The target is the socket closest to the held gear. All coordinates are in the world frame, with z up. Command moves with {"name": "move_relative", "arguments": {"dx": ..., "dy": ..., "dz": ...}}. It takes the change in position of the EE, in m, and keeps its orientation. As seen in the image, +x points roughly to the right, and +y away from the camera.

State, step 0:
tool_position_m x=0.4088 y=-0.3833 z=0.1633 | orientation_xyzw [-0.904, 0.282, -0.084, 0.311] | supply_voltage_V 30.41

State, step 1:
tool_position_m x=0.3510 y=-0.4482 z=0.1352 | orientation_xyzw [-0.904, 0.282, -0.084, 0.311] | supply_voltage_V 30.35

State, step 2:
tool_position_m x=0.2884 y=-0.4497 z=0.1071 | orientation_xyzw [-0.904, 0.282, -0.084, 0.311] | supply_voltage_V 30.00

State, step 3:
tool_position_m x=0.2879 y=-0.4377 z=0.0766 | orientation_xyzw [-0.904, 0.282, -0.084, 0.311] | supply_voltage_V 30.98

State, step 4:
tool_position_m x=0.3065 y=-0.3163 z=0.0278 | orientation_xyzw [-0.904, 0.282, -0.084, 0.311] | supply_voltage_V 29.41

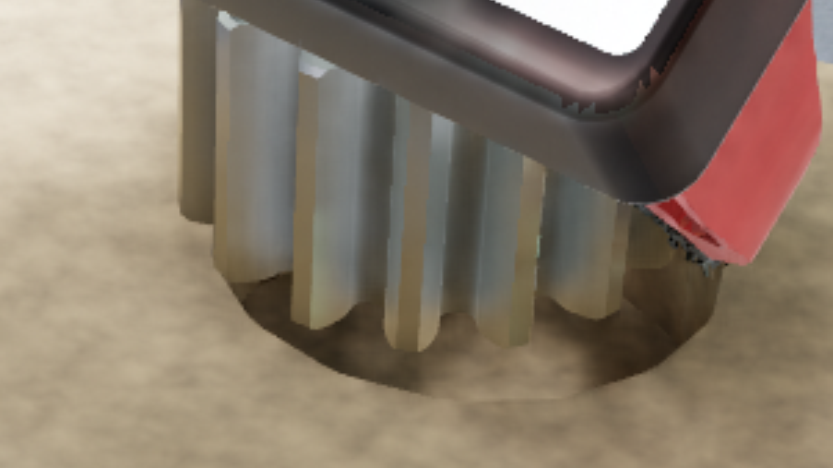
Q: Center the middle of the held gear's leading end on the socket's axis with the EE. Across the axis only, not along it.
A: {"name": "move_relative", "arguments": {"dx": 0.0033, "dy": -0.0012, "dz": 0.0000}}
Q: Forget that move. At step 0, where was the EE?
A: x=0.4088 y=-0.3833 z=0.1633
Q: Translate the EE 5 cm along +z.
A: {"name": "move_relative", "arguments": {"dx": 0.0000, "dy": 0.0000, "dz": 0.0500}}
